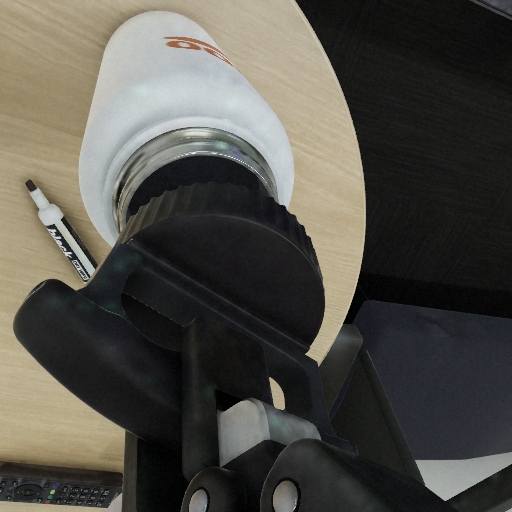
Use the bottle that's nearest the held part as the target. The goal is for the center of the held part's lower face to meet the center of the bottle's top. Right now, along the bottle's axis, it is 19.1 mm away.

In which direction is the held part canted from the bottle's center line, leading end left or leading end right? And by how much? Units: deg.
right, 11°
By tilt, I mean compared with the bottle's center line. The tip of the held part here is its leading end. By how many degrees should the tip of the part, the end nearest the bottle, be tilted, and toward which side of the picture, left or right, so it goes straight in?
11° to the left
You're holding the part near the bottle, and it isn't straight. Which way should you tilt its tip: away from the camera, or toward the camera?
toward
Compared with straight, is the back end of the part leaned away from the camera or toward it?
Toward the camera
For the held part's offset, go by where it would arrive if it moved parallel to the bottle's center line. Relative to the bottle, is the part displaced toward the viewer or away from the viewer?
Away from the viewer
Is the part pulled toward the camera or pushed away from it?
pushed
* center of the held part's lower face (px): [216, 273]
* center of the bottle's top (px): [202, 226]
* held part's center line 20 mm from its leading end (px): [213, 311]
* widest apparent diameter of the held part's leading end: 202 px
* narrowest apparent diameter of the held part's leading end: 165 px
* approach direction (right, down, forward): [-0.22, -0.55, 0.81]
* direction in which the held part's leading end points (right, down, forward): [-0.03, -0.55, 0.83]
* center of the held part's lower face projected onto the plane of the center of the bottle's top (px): [208, 243]
